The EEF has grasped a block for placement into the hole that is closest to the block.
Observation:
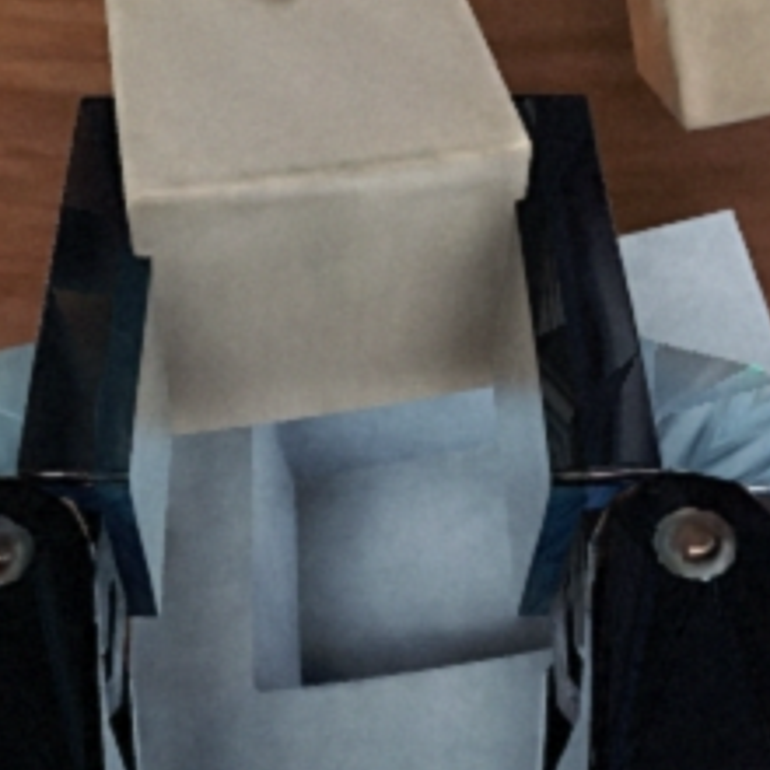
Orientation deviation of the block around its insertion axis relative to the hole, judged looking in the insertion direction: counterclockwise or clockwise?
counterclockwise

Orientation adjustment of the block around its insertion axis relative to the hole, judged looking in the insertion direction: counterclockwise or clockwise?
clockwise

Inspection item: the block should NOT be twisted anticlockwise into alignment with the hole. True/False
True

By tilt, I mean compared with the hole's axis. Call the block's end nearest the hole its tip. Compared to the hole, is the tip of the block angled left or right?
Left.

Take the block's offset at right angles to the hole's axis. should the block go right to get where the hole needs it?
yes

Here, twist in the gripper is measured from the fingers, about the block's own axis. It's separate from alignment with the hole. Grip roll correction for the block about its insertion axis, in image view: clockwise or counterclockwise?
clockwise

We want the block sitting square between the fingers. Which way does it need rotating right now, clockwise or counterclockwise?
It needs rotating clockwise, by 10.5°.

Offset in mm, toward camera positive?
-13.6 mm
